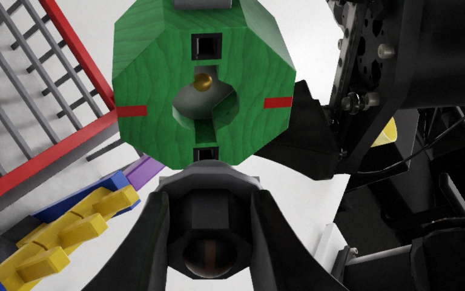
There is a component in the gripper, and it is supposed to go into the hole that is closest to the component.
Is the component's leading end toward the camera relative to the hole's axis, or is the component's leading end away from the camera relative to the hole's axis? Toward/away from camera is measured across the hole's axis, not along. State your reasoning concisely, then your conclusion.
Leading end at [209, 180], hole at [206, 106]
Gap along the axis ≈ 25.8 mm
Pushed straight in, it lands at [202, 131]
Its miss has a component of 24.6 px away from the camera
Scale that way ≈ 1.98 px/mm
Offset = 24.6 / 1.98 = 12.4 mm
Answer: Away
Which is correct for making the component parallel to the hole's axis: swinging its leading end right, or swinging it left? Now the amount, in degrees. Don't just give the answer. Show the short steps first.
Leading end at [209, 180]
30 mm back along its center line: [209, 250]
If it were straight, that would be at [220, 251]
The difference has a component of 10.1 px left
At about 3.23 px/mm, that's 10.1 / 3.23 = 3.1 mm
Its back end leans asin(3.1 / 30) = 6° that way, so its leading end points right
Answer: Left, 6°
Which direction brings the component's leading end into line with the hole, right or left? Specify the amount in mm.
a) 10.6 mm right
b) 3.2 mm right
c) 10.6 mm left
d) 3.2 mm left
b
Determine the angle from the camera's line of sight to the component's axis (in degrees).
46°
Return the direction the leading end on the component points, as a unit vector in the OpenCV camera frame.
[-0.04, -0.67, 0.74]
